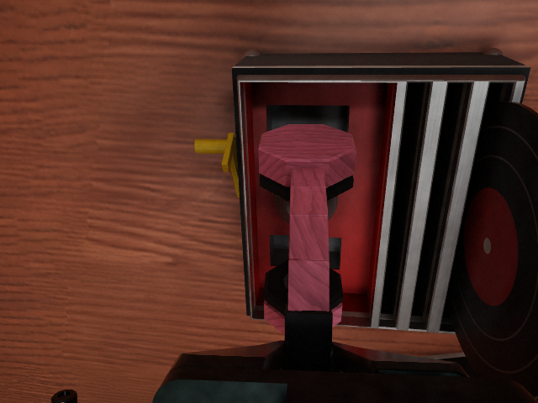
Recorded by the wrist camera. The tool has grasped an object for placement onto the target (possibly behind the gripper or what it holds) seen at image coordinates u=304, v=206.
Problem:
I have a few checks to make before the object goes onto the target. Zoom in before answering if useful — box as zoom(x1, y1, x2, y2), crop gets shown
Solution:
zoom(190, 70, 470, 350)
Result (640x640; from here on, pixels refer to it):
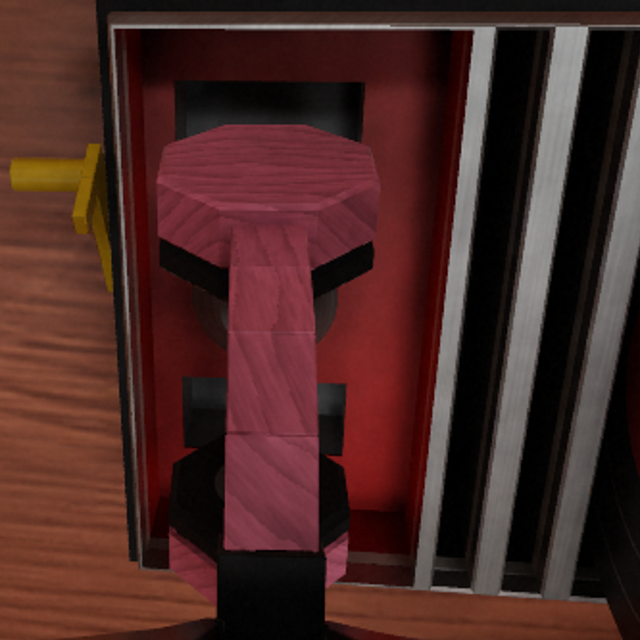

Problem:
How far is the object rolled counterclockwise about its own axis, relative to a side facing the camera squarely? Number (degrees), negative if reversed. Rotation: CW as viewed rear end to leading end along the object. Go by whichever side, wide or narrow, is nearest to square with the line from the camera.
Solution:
-2

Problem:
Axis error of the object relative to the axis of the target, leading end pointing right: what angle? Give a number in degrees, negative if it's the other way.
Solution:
-4

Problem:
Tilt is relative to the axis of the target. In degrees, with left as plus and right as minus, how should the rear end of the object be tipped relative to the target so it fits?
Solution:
+4°

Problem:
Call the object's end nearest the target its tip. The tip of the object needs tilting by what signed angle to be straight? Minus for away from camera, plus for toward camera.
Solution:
-3°

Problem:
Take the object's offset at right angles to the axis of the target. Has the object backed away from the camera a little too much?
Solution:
Yes

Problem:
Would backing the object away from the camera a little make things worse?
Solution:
Yes
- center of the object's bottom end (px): [260, 327]
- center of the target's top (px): [262, 311]
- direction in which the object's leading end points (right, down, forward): [0.06, -0.51, 0.86]
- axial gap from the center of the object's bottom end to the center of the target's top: 5.6 mm
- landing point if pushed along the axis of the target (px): [261, 317]
